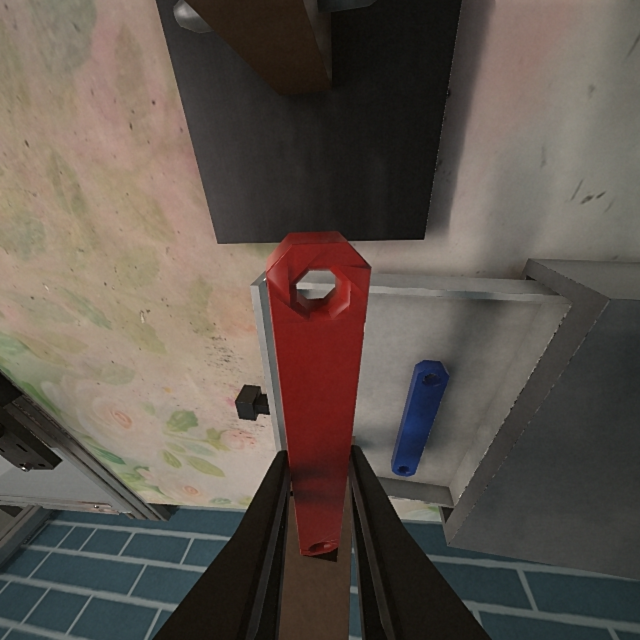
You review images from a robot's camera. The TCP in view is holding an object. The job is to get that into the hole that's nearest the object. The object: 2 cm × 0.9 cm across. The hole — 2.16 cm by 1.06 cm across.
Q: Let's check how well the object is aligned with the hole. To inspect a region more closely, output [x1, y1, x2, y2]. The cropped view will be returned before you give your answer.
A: [240, 420, 450, 630]
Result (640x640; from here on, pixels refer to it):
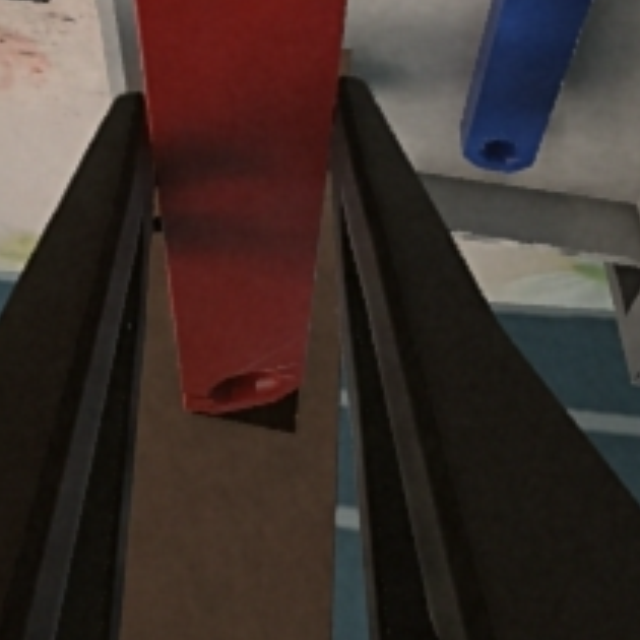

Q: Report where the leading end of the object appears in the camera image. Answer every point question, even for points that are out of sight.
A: (240, 374)

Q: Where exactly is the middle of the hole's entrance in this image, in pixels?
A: (244, 387)

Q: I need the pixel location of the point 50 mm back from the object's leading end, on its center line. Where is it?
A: (239, 241)

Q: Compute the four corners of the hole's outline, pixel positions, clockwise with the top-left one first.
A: (196, 344), (300, 364), (295, 434), (185, 411)

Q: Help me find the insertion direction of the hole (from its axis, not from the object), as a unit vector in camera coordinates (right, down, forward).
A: [0.01, 0.86, 0.51]

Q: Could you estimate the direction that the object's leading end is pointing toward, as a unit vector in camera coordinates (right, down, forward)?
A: [0.00, 0.85, 0.53]

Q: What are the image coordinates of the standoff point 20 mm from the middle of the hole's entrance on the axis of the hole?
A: (243, 345)

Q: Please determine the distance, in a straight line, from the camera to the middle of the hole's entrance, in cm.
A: 20.4 cm

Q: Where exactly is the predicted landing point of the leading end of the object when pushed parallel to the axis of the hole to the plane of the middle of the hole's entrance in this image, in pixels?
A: (241, 431)

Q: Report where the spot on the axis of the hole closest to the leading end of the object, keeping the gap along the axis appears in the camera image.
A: (243, 328)

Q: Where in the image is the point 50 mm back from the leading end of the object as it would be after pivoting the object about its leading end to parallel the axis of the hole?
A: (237, 230)

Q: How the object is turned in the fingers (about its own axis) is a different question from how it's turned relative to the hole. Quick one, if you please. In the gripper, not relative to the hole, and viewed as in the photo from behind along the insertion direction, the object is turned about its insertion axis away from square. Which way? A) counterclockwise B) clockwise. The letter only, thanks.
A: A

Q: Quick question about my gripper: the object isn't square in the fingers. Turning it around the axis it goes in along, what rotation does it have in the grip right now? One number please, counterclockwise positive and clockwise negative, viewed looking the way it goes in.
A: 8°

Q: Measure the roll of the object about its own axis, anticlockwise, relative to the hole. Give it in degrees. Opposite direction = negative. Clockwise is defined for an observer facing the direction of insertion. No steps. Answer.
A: 18

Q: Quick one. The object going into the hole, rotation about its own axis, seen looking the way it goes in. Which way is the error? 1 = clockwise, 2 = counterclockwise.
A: 2

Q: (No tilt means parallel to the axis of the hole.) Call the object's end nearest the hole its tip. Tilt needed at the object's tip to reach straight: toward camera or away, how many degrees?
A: Toward, 2°

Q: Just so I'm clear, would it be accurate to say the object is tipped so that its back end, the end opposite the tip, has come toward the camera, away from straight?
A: Yes

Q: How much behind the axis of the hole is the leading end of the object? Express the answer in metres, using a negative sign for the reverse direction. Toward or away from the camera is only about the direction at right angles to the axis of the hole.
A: -0.0064
